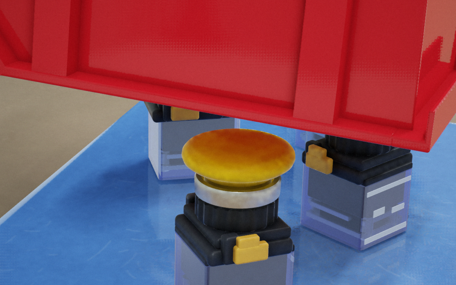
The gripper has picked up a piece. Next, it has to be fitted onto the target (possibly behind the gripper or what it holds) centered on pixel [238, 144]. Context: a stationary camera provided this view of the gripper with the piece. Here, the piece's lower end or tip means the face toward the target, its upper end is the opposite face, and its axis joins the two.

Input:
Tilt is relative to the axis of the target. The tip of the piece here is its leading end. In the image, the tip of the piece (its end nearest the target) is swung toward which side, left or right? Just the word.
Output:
left

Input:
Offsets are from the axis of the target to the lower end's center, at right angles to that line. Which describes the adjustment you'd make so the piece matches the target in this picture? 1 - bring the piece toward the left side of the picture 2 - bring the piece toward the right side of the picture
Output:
1

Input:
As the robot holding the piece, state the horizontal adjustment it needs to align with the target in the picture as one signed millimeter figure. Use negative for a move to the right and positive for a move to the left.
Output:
+5 mm

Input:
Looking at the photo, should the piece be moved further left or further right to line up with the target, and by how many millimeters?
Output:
Further left, 5 mm

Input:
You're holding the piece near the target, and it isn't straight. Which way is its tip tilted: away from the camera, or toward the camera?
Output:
toward

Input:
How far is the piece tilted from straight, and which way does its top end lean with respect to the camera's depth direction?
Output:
5 degrees, top end away from the camera

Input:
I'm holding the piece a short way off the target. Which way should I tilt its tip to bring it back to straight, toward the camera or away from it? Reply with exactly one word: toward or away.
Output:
away

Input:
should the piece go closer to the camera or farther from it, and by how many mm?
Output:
closer to the camera, 8 mm

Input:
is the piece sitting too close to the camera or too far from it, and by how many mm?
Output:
too far from the camera, 8 mm
